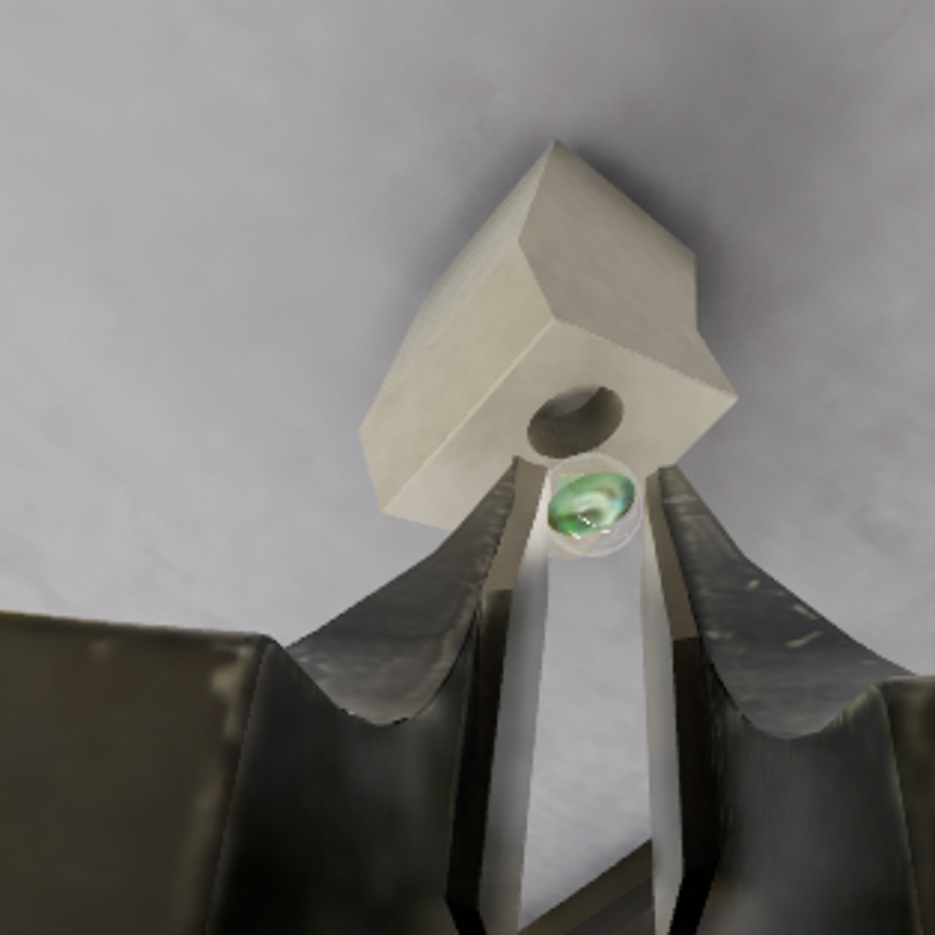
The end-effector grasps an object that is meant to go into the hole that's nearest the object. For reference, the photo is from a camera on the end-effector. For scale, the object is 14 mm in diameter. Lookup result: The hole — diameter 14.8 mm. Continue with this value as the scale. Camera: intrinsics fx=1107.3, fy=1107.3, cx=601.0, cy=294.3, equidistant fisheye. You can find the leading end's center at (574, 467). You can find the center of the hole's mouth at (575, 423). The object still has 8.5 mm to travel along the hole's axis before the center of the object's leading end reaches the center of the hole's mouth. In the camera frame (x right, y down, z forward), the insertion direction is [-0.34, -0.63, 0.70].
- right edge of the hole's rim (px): (622, 401)
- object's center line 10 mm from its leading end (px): (598, 521)
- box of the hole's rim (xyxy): [527, 385, 623, 458]
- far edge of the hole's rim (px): (588, 451)
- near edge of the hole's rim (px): (562, 392)
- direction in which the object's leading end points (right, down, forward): [-0.32, -0.62, 0.72]
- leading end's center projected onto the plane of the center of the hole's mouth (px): (555, 424)

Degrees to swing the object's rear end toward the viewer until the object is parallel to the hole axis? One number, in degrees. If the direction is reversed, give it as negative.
-1

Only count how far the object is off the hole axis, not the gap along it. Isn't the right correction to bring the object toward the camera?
No

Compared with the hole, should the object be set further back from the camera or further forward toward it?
Further back
